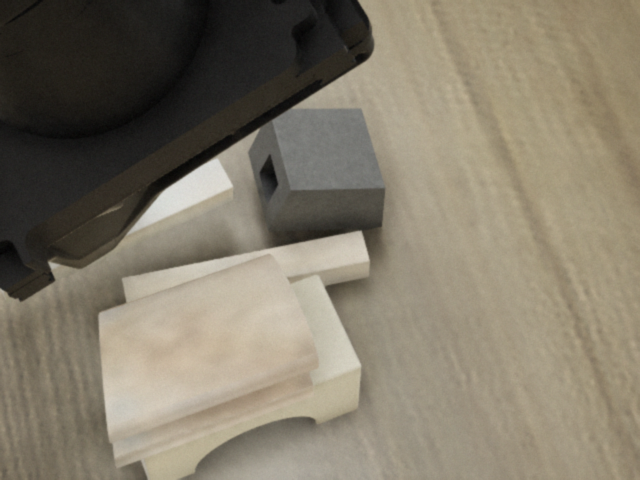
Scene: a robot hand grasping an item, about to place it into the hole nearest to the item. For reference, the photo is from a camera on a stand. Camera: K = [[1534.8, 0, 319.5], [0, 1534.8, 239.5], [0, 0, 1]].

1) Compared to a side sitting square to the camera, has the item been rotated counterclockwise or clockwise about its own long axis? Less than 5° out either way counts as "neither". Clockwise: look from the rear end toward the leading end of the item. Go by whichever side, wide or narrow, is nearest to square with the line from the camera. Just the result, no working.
Counterclockwise
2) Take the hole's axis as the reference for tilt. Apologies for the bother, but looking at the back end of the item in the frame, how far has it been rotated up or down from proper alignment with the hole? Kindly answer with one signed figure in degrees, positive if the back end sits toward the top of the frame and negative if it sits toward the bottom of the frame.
-23°
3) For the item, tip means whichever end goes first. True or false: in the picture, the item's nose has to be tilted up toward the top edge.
False
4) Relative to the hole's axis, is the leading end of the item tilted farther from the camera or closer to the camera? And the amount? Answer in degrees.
8° closer
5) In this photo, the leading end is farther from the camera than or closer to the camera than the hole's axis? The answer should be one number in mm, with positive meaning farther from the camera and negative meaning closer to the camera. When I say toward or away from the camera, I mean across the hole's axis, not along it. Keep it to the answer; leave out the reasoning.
5.5
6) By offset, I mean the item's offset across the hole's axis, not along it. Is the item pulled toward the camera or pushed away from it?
pushed
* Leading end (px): (225, 179)
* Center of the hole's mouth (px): (268, 178)
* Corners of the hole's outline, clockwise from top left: (270, 152), (278, 184), (267, 204), (259, 173)
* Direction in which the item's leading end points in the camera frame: [0.88, -0.42, 0.22]
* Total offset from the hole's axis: 5.5 mm
